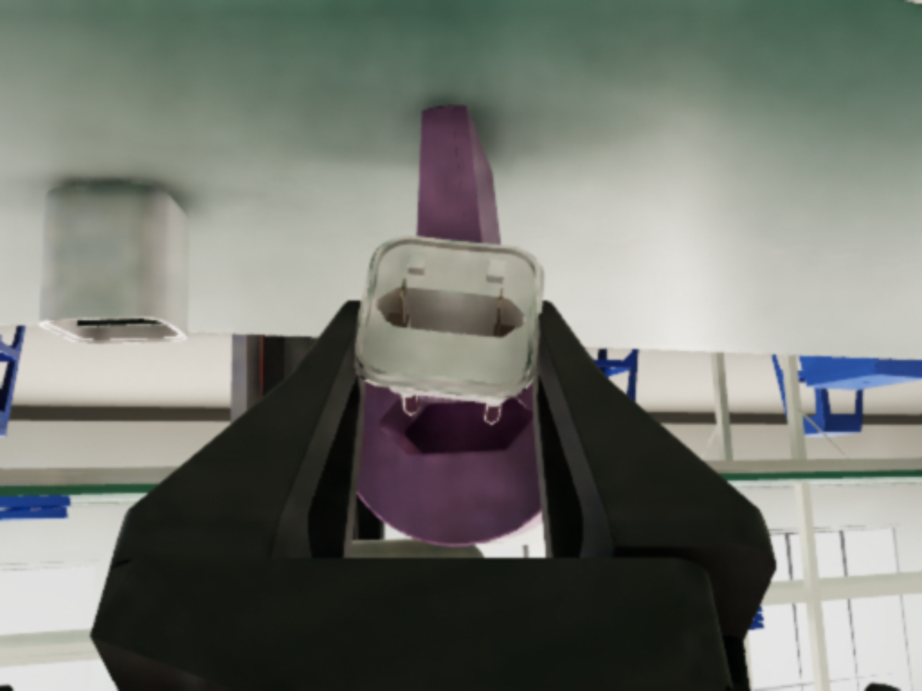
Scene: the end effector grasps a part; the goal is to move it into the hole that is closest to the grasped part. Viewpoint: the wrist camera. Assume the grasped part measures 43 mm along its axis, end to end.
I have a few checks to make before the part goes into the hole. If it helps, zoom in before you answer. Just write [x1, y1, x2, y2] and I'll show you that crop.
[360, 260, 610, 510]
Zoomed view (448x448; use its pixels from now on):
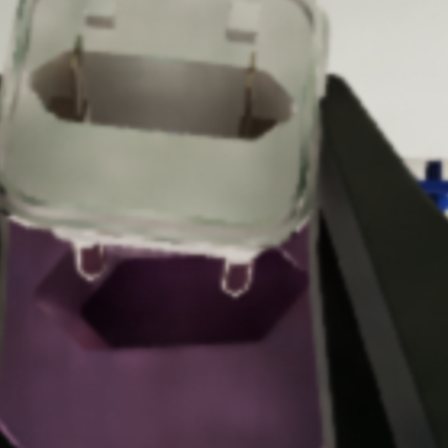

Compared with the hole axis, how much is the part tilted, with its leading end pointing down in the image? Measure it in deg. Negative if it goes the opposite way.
22.0

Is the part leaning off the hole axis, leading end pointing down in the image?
Yes

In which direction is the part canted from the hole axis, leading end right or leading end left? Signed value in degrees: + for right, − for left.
-9.4

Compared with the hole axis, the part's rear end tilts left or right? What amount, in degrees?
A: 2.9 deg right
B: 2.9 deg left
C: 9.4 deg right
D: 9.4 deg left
C

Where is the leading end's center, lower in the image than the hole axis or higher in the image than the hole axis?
Higher

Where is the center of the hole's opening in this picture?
[169, 287]

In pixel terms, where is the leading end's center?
[163, 278]

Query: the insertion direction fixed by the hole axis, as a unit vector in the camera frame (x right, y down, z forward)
[0.17, 0.18, 0.97]

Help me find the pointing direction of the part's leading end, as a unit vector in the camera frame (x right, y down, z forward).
[0.00, 0.53, 0.85]

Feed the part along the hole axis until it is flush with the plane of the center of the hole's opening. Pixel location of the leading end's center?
[170, 282]

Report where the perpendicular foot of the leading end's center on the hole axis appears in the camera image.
[162, 284]

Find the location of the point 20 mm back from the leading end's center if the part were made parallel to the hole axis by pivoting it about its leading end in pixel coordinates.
[130, 259]
